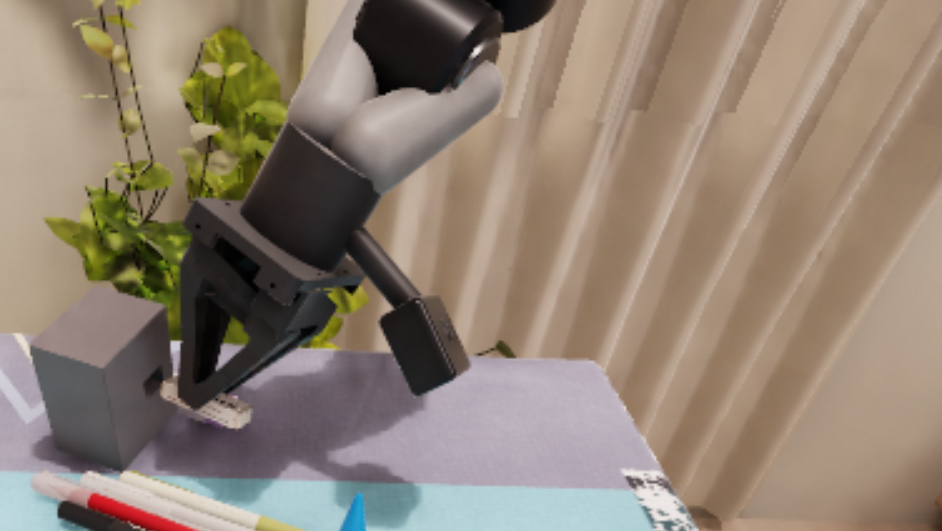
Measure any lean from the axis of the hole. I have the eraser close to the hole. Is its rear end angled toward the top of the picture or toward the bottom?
Bottom
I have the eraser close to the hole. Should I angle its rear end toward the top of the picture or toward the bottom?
Top
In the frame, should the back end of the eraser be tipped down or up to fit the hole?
up
